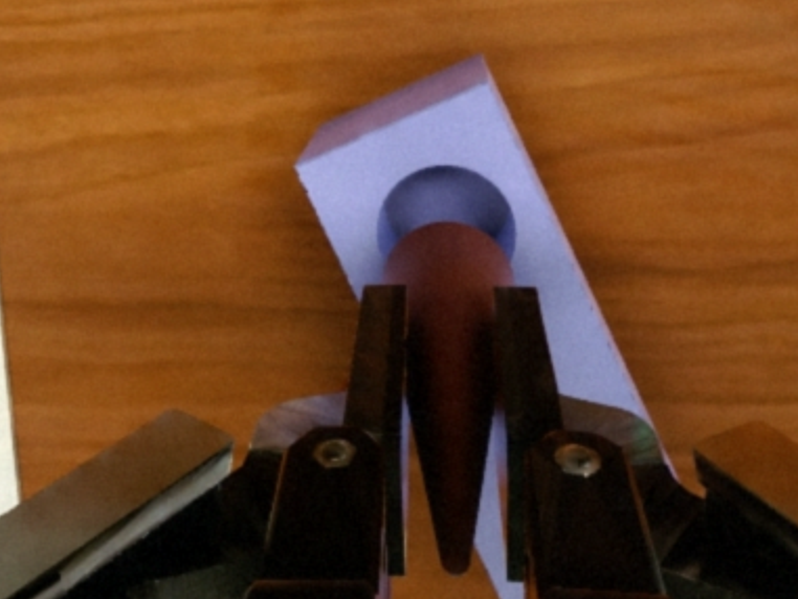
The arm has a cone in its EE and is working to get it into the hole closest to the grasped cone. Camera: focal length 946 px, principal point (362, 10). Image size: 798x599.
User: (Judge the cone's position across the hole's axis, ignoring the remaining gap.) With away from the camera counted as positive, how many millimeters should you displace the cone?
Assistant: -9.1 mm
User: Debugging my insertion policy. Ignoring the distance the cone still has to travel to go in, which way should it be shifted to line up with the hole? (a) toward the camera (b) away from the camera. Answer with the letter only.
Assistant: a
